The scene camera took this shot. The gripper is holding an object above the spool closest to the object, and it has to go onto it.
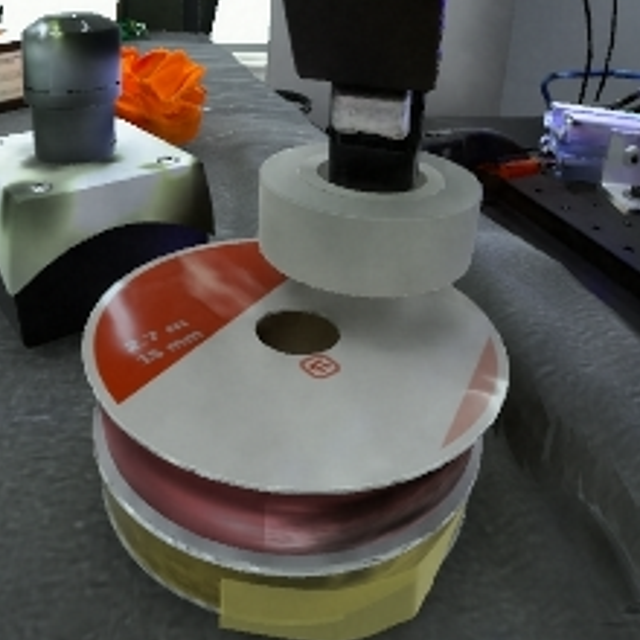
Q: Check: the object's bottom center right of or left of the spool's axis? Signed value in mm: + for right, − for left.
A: 14
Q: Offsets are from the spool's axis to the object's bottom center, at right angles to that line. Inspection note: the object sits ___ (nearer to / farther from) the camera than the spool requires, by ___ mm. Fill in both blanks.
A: Farther from, 23 mm
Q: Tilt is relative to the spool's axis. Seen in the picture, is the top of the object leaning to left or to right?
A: left
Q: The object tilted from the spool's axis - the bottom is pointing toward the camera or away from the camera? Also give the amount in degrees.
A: 0 degrees
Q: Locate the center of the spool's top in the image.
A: (297, 329)
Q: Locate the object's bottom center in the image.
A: (365, 244)
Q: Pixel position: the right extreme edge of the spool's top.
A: (506, 347)
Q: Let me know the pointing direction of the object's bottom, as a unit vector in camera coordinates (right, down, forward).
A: [-0.05, 0.91, 0.41]
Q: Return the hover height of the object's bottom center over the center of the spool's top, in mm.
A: 13 mm
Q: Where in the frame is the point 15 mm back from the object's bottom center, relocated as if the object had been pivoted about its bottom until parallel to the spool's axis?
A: (372, 189)
